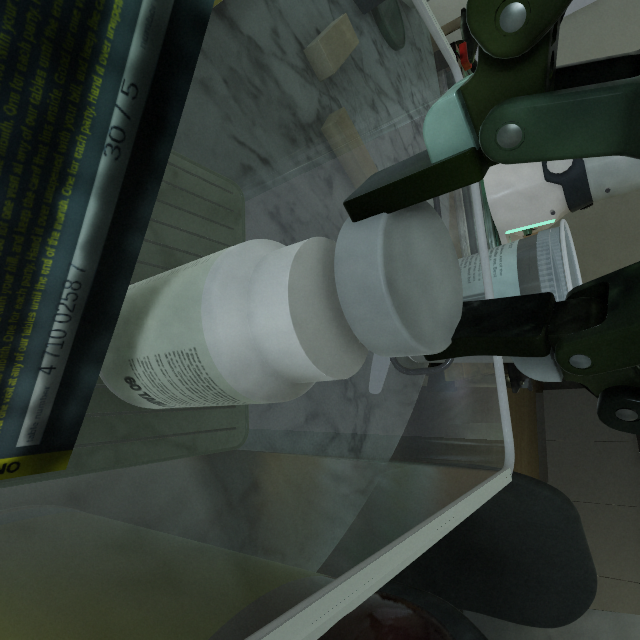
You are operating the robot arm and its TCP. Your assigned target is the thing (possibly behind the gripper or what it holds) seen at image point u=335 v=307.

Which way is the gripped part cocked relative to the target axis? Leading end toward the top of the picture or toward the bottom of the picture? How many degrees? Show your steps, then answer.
Leading end at (383, 282)
10 mm back along its center line: (411, 276)
If it were straight, that would be at (412, 275)
The difference has a component of 0.3 px toward the bottom of the picture
At about 3.37 px/mm, that's 0.3 / 3.37 = 0.1 mm
Its tail end leans asin(0.1 / 10) = 1° that way, so its leading end points toward the top of the picture
So: 1 degree up

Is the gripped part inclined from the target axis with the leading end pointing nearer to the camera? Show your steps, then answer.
If it were straight, the gripped part would be seen about 64° from end-on
It's seen about 57° from end-on
Its tail end leans 64 - 57 = 7° nearer to the camera, so its leading end points further from the camera
So: no

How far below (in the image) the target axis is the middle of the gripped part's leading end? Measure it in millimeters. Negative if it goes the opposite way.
-4.1

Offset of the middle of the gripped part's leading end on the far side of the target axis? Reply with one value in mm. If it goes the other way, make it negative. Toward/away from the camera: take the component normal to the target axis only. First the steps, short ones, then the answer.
Leading end at (383, 282), target at (335, 307)
Gap along the axis ≈ 6.4 mm
Pushed straight on, it lands at (365, 286)
Its miss has a component of 33.1 px further from the camera
Scale that way ≈ 1.69 px/mm
Offset = 33.1 / 1.69 = 19.6 mm
So: 19.6
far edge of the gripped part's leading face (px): (418, 275)
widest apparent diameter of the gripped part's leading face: 151 px
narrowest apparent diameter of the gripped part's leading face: 84 px
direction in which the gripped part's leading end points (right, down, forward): [-0.73, 0.13, 0.67]
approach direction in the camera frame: [-0.80, 0.15, 0.58]
